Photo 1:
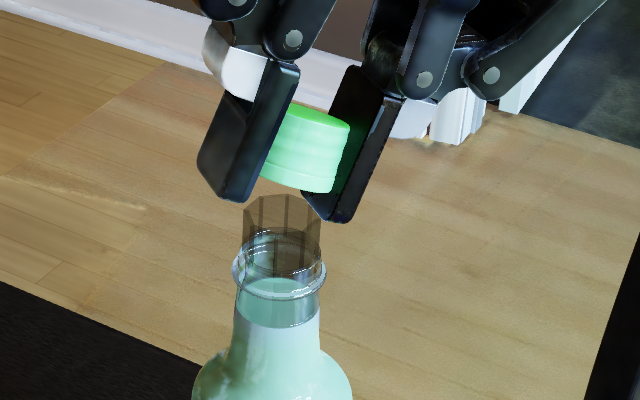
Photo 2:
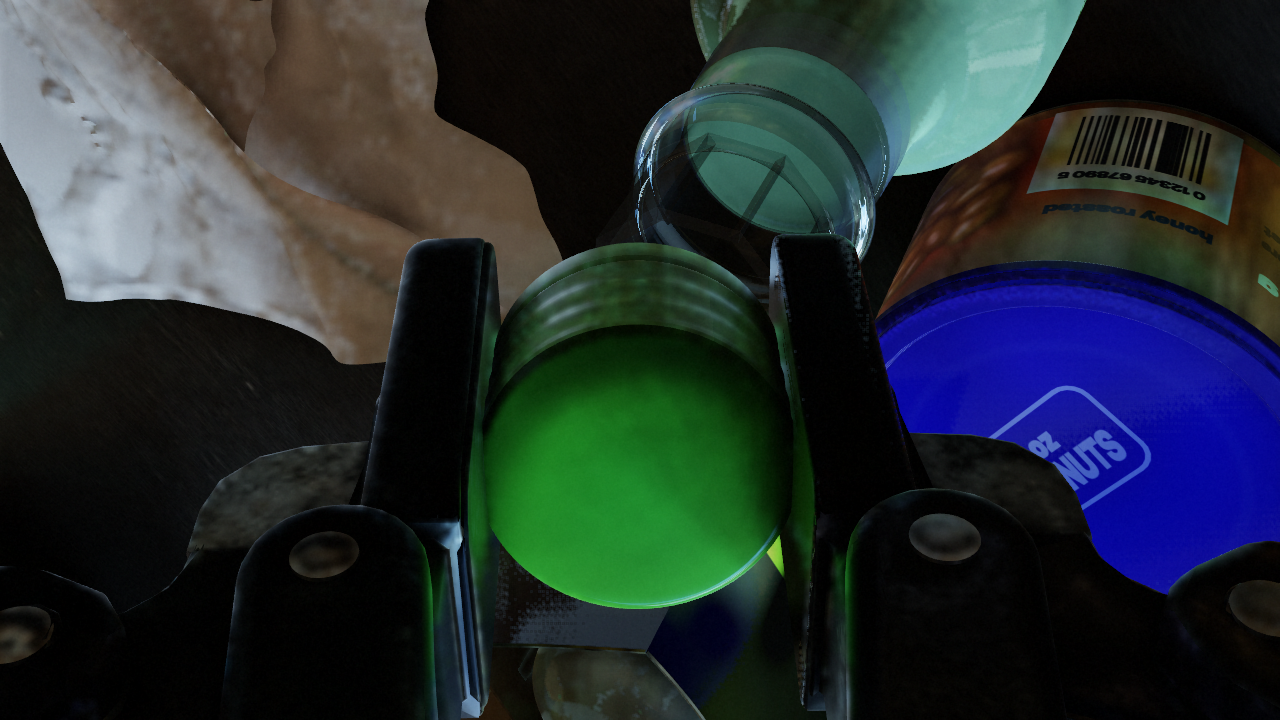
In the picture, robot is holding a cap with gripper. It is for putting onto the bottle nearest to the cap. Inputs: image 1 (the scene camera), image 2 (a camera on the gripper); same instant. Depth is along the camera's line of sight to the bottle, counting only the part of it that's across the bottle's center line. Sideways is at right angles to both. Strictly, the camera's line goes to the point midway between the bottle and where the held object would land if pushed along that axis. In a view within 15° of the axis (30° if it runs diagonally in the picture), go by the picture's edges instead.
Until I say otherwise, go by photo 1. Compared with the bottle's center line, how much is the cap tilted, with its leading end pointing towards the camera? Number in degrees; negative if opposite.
22.9
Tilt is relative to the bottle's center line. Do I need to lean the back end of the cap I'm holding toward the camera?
Yes.
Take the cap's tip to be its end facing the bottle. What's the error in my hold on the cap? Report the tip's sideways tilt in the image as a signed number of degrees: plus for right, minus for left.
-14.4°
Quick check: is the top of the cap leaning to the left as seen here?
No.
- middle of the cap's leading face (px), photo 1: [283, 176]
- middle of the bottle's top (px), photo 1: [282, 214]
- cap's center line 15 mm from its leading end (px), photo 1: [300, 121]
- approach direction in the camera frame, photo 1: [-0.06, 0.84, 0.55]
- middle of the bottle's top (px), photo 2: [688, 301]
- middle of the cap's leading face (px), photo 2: [637, 378]
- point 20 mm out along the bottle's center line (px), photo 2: [604, 437]
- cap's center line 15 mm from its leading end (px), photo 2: [637, 459]
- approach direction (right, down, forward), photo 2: [0.37, -0.60, 0.71]
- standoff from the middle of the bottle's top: 1.19 cm
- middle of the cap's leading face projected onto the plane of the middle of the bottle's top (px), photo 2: [684, 300]
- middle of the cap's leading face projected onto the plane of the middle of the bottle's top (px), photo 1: [281, 214]
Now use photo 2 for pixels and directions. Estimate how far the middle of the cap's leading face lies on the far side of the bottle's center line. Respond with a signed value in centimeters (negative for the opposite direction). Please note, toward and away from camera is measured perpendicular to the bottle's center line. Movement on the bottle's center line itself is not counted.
0.02
